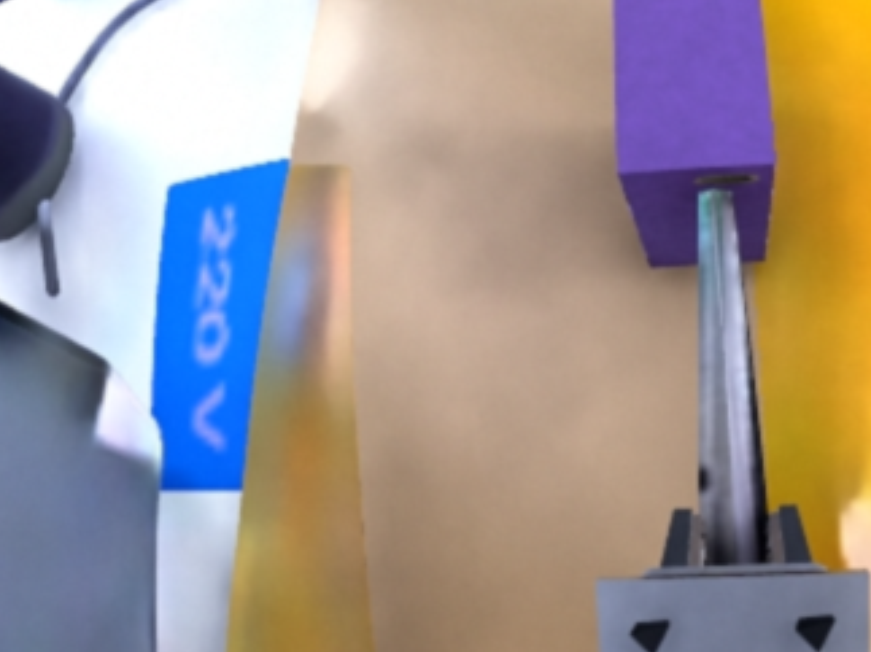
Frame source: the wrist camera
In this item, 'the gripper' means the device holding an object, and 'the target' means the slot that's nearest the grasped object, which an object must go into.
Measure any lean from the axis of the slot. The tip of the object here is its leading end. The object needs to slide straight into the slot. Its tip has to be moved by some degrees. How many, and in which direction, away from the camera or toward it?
5 degrees, away from the camera.

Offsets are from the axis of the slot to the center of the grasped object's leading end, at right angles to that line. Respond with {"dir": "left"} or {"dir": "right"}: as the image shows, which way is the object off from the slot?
{"dir": "left"}
